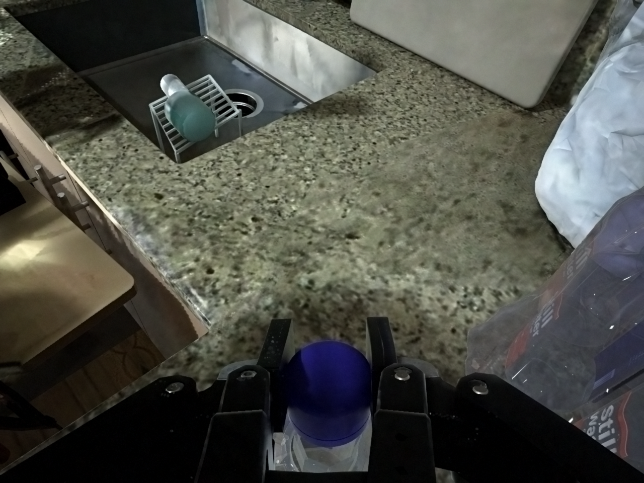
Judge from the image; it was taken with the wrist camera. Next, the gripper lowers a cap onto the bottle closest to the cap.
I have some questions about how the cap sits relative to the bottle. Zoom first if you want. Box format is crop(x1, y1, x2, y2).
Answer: crop(240, 283, 440, 483)
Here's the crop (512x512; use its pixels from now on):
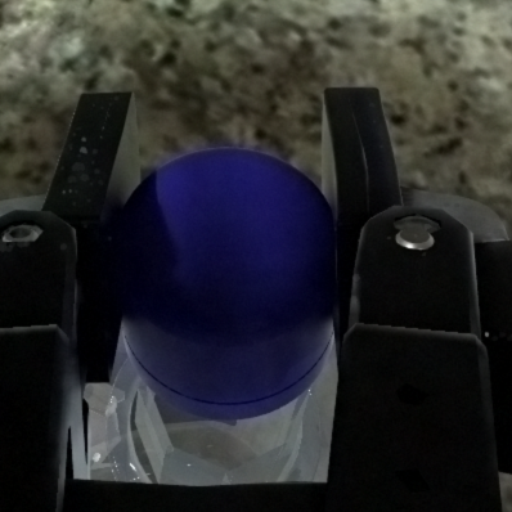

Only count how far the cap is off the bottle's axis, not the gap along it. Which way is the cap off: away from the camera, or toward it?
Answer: away

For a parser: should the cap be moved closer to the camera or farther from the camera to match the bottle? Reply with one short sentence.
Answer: It should be moved closer to the camera.

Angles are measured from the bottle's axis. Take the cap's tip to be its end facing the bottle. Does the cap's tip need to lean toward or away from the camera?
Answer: It needs to lean away from the camera.

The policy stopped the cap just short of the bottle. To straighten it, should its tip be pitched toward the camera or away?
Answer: Its tip should be pitched away from the camera.

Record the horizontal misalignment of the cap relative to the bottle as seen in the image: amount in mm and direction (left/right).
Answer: 2.2 mm left

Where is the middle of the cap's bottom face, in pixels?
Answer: (228, 317)

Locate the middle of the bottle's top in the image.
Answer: (225, 386)

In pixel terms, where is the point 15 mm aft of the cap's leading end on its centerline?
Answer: (226, 250)

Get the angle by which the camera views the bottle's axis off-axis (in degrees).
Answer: 17

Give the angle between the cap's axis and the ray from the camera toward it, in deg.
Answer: 33

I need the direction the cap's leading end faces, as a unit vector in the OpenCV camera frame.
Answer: [0.02, 0.81, 0.59]

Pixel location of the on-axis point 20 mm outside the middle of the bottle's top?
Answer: (240, 338)

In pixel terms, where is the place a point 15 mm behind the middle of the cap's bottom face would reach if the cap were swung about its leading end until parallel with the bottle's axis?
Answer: (239, 277)

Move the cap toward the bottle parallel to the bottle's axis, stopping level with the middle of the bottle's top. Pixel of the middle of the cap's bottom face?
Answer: (224, 331)
